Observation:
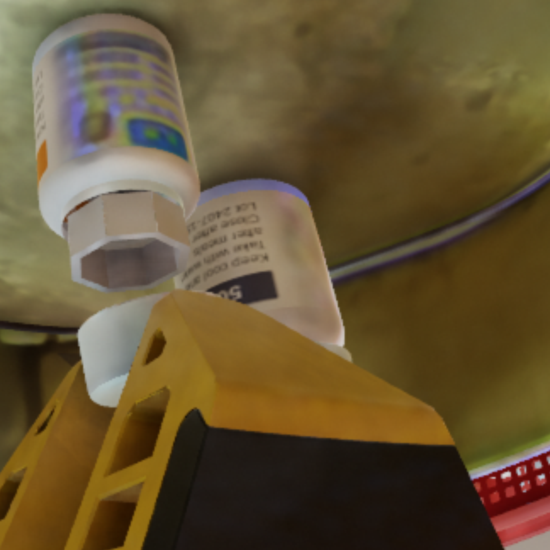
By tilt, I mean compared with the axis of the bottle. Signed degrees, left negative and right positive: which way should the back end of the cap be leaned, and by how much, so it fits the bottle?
-4°
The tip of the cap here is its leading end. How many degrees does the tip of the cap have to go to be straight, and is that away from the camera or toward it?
6°, away from the camera
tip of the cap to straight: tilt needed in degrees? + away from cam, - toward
+6°
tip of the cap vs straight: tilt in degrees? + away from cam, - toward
-6°
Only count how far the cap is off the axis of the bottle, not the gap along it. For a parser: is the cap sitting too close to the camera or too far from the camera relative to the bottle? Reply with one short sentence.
It is too far from the camera.
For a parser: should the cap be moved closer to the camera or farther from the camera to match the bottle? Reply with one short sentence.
It should be moved closer to the camera.
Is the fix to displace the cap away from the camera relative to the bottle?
No
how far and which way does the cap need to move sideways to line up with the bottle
2.4 mm left
